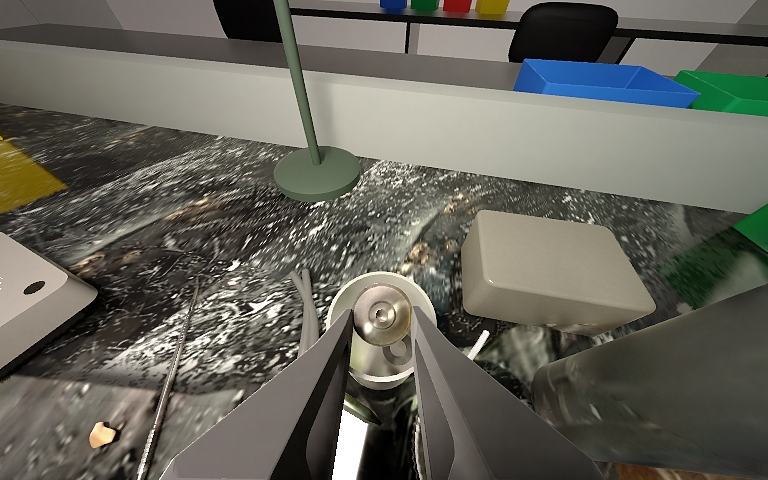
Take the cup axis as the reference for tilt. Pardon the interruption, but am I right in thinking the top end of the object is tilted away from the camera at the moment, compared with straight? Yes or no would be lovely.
No
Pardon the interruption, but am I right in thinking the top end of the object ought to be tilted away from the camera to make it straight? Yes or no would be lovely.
Yes
